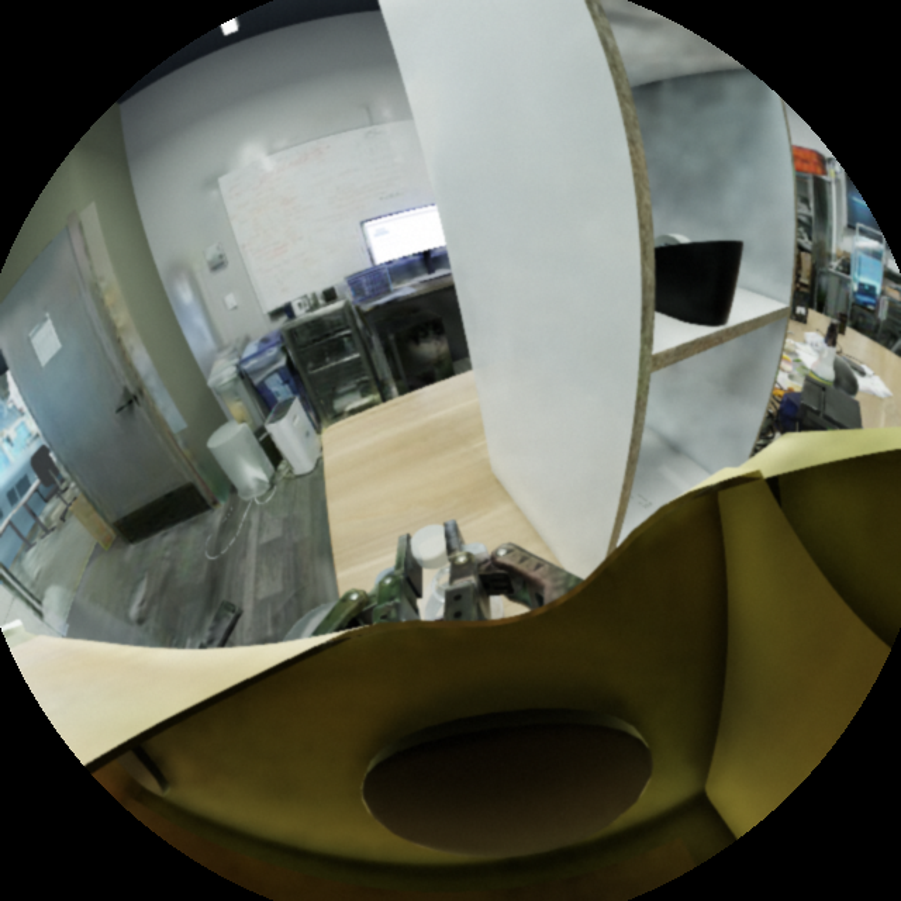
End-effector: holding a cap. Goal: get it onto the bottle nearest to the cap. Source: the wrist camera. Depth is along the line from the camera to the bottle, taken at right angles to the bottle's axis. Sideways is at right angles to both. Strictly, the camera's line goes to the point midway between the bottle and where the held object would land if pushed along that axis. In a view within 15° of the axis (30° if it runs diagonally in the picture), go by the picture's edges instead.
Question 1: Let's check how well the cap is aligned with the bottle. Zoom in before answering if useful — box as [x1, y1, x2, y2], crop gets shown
[360, 470, 510, 620]
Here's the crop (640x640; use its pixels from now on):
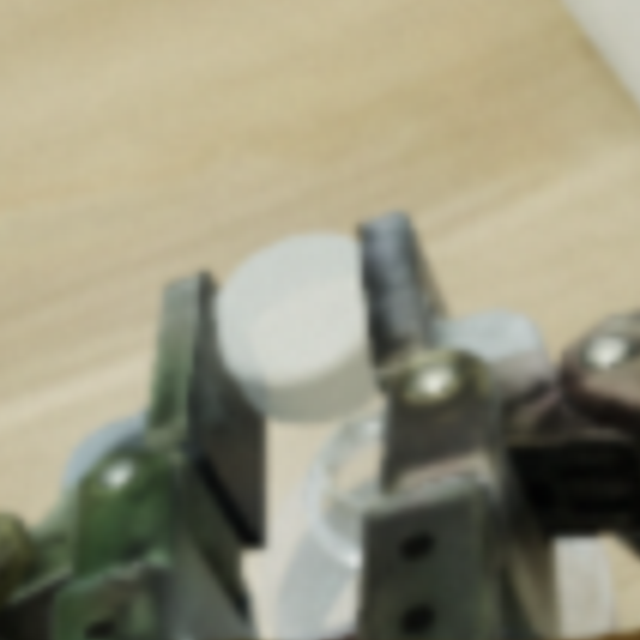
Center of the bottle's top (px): (375, 455)
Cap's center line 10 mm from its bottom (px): (297, 307)
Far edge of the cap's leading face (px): (296, 287)
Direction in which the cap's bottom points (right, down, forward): [0.31, 0.76, 0.57]
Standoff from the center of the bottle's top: 38 mm
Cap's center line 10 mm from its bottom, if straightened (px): (304, 307)
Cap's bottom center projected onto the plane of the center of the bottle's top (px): (381, 479)

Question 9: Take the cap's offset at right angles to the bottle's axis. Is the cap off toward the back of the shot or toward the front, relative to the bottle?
Toward the front

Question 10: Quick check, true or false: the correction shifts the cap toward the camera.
False

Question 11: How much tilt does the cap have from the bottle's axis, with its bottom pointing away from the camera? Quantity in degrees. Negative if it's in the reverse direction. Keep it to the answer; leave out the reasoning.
-3
